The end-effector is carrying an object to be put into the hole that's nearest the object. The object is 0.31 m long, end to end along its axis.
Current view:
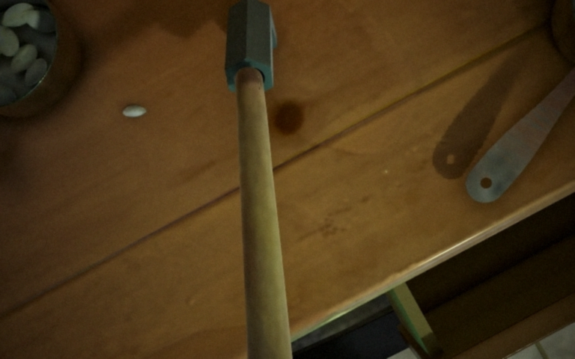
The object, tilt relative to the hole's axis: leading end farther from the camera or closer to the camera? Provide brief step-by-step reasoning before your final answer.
If it were straight, the object would be seen about 39° from end-on
It's seen about 36° from end-on
Its tail end leans 39 - 36 = 3° closer to the camera, so its leading end points farther from the camera
Answer: Farther

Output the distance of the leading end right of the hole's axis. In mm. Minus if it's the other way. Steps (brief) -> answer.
Leading end at [248, 74], hole at [249, 78]
Gap along the axis ≈ 5.4 mm
Pushed straight in, it lands at [248, 66]
Its miss has a component of 1.0 px left
Scale that way ≈ 2.32 px/mm
Offset = 1.0 / 2.32 = 0.4 mm
Answer: -0.4

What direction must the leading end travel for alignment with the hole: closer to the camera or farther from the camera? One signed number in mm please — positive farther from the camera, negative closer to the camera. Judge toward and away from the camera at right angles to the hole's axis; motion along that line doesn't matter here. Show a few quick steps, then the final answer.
Leading end at [248, 74], hole at [249, 78]
Gap along the axis ≈ 5.4 mm
Pushed straight in, it lands at [248, 66]
Its miss has a component of 12.1 px closer to the camera
Scale that way ≈ 1.83 px/mm
Offset = 12.1 / 1.83 = 6.6 mm
Answer: +6.6

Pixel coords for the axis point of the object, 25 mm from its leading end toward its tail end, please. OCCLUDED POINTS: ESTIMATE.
[251, 113]

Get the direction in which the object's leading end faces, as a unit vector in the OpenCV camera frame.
[-0.10, -0.73, 0.67]

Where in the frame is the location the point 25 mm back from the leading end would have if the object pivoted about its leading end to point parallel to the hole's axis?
[247, 116]

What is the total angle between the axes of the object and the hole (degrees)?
5
